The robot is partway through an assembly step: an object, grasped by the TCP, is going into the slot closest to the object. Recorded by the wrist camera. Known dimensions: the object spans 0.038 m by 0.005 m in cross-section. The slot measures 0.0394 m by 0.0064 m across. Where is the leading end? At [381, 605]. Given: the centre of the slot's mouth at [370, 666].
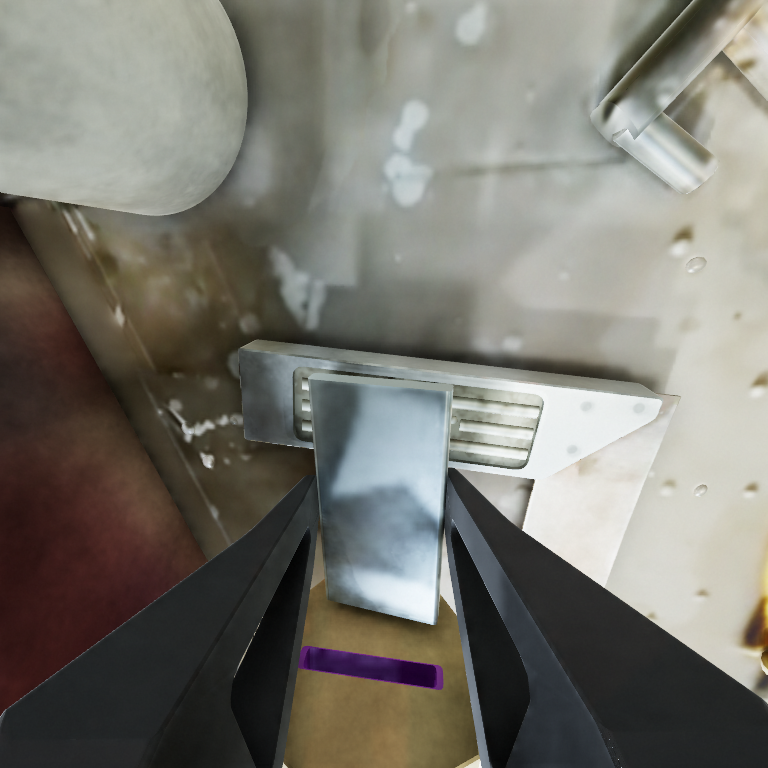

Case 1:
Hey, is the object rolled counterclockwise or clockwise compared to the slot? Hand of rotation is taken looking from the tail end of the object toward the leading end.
clockwise

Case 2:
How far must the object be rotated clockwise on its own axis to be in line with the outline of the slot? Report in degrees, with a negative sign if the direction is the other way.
-8

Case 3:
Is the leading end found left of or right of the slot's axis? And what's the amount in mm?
2.3 mm right

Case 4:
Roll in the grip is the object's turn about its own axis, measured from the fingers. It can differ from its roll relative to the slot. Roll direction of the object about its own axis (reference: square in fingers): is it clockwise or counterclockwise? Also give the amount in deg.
15° clockwise

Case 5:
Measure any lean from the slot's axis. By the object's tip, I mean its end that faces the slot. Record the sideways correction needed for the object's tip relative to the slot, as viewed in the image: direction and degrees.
Left, 3°

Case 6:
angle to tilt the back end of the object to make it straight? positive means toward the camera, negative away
-3°

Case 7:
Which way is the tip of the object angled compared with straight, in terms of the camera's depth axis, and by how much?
Away from the camera, 3°

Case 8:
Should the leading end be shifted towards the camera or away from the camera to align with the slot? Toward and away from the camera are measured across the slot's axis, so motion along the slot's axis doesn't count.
towards

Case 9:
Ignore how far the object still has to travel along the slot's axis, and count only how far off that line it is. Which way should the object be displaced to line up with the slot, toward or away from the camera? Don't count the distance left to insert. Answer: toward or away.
toward

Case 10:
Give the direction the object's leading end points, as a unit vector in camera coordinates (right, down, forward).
[0.01, 0.93, 0.36]

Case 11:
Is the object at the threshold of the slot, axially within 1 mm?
no

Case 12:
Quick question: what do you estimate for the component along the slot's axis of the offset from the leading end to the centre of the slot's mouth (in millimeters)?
5.0

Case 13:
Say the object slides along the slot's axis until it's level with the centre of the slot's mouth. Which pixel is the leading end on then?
[380, 616]

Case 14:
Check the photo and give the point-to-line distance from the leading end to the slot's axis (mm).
16.9
